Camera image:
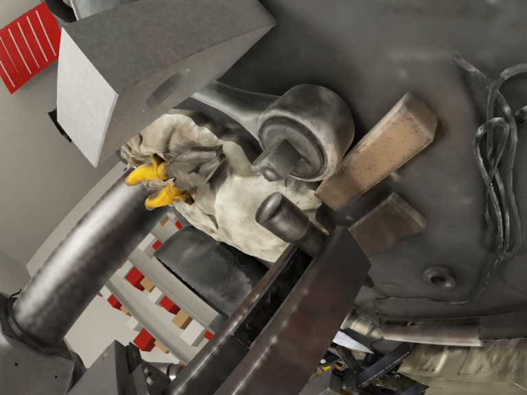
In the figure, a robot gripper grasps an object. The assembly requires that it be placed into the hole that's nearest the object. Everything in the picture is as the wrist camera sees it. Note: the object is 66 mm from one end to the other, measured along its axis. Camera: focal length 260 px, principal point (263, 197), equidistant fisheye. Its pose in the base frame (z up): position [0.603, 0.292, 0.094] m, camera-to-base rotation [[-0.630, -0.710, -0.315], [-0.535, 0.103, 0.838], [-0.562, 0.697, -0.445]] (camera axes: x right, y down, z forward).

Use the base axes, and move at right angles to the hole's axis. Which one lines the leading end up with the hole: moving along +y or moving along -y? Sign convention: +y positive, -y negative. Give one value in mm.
-3.3
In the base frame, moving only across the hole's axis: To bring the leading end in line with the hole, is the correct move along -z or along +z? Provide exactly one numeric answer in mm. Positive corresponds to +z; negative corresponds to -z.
1.3
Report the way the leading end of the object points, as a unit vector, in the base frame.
[0.98, 0.04, 0.18]
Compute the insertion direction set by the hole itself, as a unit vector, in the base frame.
[1.00, 0.00, 0.00]
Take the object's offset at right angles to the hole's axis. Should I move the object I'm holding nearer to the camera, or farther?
I should move it nearer.
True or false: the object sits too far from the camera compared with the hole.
True
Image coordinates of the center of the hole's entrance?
(165, 90)
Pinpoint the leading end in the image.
(267, 206)
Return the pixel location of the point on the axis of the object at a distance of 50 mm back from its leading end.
(352, 270)
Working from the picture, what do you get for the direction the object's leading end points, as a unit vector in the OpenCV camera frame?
[-0.74, -0.57, -0.35]
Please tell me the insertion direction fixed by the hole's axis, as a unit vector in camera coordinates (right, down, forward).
[-0.63, -0.71, -0.31]
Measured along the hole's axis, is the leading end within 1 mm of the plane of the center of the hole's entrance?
no
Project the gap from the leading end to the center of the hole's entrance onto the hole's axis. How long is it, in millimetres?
49.6 mm
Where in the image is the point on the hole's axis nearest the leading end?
(270, 208)
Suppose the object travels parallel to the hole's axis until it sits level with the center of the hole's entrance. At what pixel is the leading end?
(166, 93)
